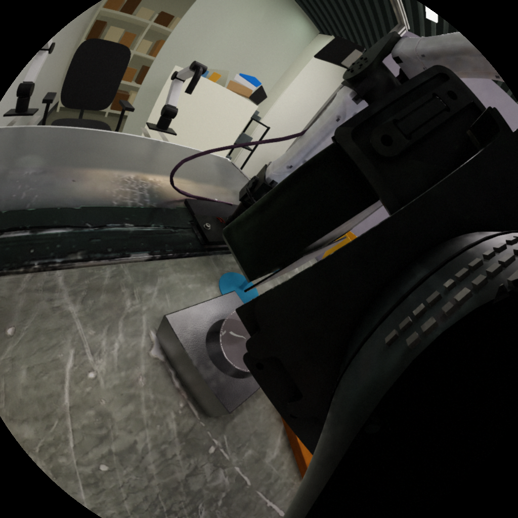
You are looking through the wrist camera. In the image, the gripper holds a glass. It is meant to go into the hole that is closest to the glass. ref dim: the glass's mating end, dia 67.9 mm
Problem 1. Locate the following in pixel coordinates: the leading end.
[250, 339]

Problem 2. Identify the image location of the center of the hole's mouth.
[236, 347]

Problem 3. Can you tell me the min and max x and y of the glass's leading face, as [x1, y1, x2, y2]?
[219, 307, 278, 371]

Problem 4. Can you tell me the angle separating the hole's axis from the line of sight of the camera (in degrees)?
37 degrees

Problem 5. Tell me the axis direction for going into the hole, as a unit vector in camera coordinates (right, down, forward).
[-0.54, 0.66, 0.52]

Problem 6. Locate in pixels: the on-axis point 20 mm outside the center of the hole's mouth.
[246, 339]

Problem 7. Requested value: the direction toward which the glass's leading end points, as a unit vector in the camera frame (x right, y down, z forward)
[-0.50, 0.41, 0.76]

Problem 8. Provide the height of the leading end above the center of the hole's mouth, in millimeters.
17 mm

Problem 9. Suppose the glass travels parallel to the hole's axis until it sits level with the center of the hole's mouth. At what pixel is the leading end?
[242, 345]

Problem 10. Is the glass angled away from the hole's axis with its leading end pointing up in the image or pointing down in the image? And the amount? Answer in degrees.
Up, 12 degrees

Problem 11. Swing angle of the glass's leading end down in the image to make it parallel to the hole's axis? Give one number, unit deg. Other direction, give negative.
12

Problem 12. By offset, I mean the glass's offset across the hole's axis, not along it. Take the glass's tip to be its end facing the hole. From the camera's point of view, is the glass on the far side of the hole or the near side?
The far side

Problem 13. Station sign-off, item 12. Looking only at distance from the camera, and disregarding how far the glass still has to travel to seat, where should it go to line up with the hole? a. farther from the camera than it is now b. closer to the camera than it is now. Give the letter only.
b

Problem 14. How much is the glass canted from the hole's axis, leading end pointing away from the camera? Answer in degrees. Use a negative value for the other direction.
16

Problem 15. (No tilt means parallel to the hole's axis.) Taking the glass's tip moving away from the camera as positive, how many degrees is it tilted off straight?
16°
